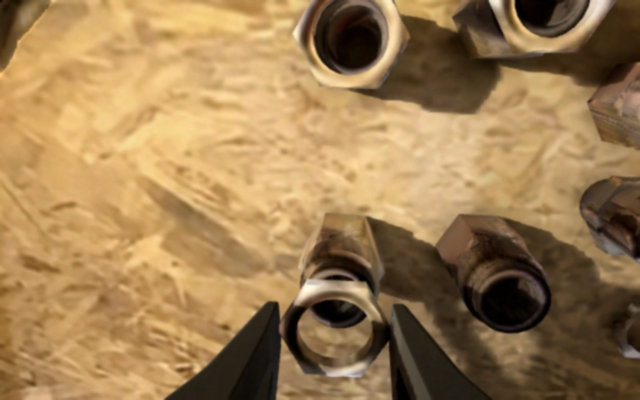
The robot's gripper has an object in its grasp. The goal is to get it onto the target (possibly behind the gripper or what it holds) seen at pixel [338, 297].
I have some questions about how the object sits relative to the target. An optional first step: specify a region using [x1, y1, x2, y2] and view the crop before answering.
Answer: [240, 230, 410, 400]
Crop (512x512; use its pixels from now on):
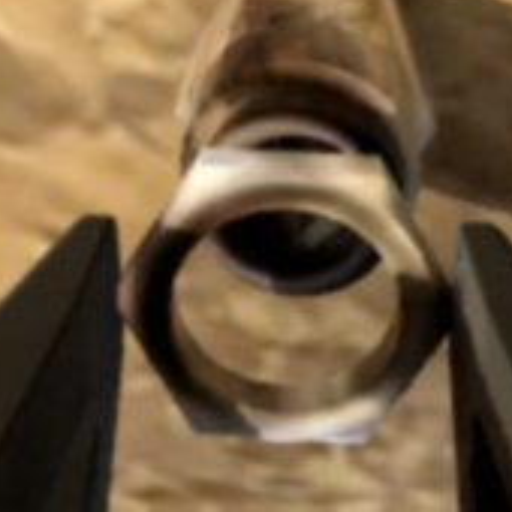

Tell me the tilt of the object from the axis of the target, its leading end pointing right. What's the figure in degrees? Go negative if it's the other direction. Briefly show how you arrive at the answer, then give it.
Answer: Leading end at [286, 287]
10 mm back along its center line: [284, 356]
If it were straight, that would be at [279, 356]
The difference has a component of 4.7 px right
At about 12.81 px/mm, that's 4.7 / 12.81 = 0.4 mm
Its tail end leans asin(0.4 / 10) = 2° that way, so its leading end points left
So: -2

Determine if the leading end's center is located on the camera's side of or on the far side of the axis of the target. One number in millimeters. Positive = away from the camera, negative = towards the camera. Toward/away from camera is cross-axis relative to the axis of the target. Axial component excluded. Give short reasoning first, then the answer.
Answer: Leading end at [286, 287], target at [296, 202]
Gap along the axis ≈ 18.7 mm
Pushed straight on, it lands at [295, 185]
Its miss has a component of 16.9 px towards the camera
Scale that way ≈ 9.1 px/mm
Offset = 16.9 / 9.1 = 1.9 mm
So: -1.9

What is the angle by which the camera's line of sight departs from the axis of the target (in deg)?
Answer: 28

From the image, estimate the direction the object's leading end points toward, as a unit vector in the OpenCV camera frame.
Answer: [0.05, -0.26, 0.97]
